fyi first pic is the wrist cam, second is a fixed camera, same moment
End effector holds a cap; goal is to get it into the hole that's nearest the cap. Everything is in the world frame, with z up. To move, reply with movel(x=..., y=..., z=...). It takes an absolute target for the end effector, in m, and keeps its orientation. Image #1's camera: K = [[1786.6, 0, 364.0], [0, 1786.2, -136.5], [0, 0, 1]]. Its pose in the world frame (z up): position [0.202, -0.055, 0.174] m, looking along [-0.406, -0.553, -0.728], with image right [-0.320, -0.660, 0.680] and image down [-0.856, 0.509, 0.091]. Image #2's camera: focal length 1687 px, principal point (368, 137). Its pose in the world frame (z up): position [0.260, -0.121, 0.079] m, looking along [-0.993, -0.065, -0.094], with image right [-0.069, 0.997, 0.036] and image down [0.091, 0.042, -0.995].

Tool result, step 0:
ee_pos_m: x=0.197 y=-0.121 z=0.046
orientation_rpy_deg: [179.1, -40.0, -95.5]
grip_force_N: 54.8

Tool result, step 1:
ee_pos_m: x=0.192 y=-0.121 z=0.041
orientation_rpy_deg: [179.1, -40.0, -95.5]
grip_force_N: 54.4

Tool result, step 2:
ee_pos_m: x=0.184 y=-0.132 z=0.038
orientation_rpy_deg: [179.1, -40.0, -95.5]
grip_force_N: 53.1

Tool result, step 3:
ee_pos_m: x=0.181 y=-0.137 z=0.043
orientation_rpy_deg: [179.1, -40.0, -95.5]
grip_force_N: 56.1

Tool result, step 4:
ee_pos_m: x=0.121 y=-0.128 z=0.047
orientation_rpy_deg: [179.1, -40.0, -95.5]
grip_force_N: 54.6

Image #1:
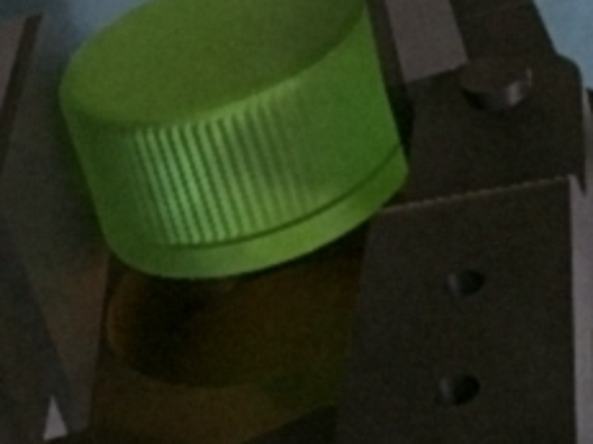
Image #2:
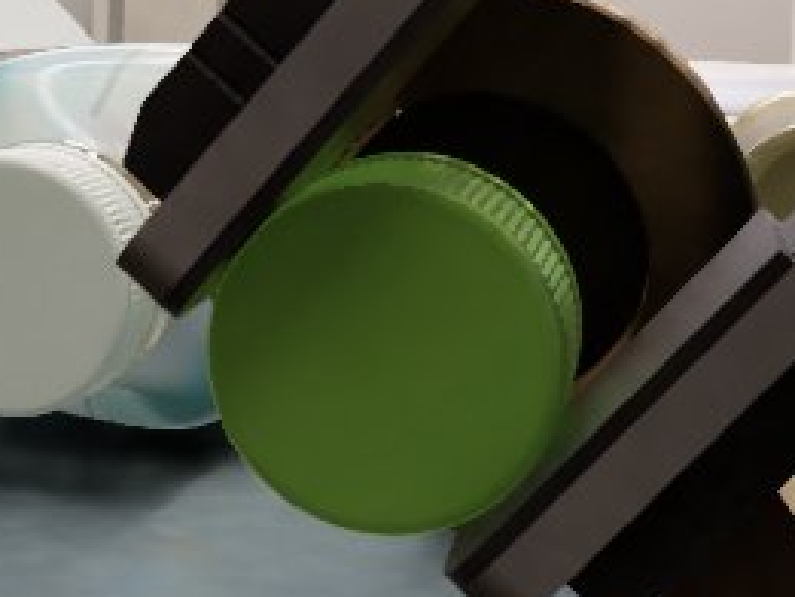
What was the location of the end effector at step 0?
x=0.197 y=-0.121 z=0.046
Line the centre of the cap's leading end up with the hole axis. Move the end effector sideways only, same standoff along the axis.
movel(x=0.122, y=-0.123, z=0.052)
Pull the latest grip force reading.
54.6 N
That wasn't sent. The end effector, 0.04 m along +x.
movel(x=0.161, y=-0.128, z=0.047)
